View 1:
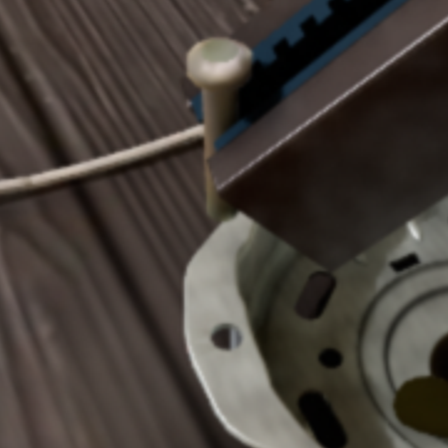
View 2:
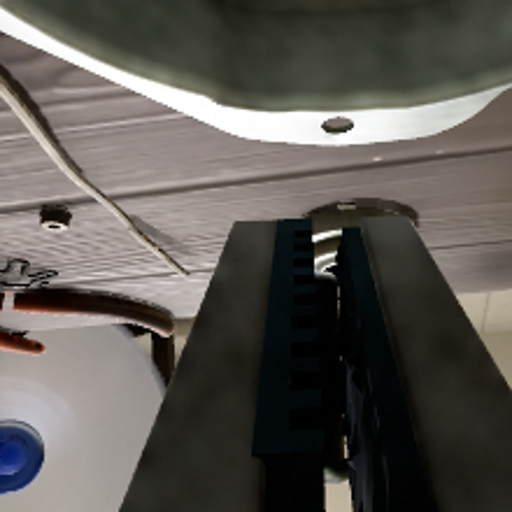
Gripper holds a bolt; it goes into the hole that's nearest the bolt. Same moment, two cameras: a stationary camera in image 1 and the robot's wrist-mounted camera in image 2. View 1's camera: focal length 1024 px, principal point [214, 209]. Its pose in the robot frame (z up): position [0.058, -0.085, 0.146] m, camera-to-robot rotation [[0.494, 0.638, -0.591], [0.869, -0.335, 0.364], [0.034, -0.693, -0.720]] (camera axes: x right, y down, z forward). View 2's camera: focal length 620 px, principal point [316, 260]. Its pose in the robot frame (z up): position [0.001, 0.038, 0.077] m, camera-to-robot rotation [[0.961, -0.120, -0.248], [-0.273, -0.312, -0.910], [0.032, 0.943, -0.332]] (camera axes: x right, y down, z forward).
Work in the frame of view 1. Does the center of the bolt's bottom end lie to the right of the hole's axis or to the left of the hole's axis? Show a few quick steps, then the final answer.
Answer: Leading end at [223, 213], hole at [226, 336]
Gap along the axis ≈ 22.2 mm
Pushed straight in, it lands at [217, 320]
Its miss has a component of 10.8 px to the left
Scale that way ≈ 7.03 px/mm
Offset = 10.8 / 7.03 = 1.5 mm
Answer: left
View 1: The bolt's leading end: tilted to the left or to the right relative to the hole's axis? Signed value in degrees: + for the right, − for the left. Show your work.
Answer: Leading end at [223, 213]
20 mm back along its center line: [220, 93]
If it were straight, that would be at [230, 91]
The difference has a component of 9.7 px to the left
At about 8.81 px/mm, that's 9.7 / 8.81 = 1.1 mm
Its back end leans asin(1.1 / 20) = 3° that way, so its leading end points to the right
Answer: 3
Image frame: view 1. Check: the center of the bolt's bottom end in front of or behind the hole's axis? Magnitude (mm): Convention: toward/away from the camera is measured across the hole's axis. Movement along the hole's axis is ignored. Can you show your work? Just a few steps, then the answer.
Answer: View 1: leading end at [223, 213], hole at [226, 336]
View 2: leading end at [321, 274], hole at [337, 125]
Let g be the gap along the axis, d the offset away from view 1's camera, and s the offset to the right in view 1
s ≈ -1.5 mm
In view 1 it looks 15.5 mm out along the axis: 0.6 g + 0.8 d + 0.01 s = 15.5
In view 2 it looks 19.1 mm out along the axis: 0.85 g - 0.18 d - 0.49 s = 19.1
Solving: g = 22.2 mm, d = 2.8 mm
Answer: behind, 2.8 mm
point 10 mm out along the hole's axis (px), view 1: [229, 291]
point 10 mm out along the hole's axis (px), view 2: [340, 188]
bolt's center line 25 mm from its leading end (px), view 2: [328, 473]
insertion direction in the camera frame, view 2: [-0.03, -0.94, 0.33]
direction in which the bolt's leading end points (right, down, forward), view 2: [-0.03, -0.96, 0.28]
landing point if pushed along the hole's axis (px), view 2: [316, 128]
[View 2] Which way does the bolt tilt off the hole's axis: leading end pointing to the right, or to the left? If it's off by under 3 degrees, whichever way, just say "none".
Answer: none
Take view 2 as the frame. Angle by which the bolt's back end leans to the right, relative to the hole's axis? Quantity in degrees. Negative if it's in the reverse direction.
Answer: 0
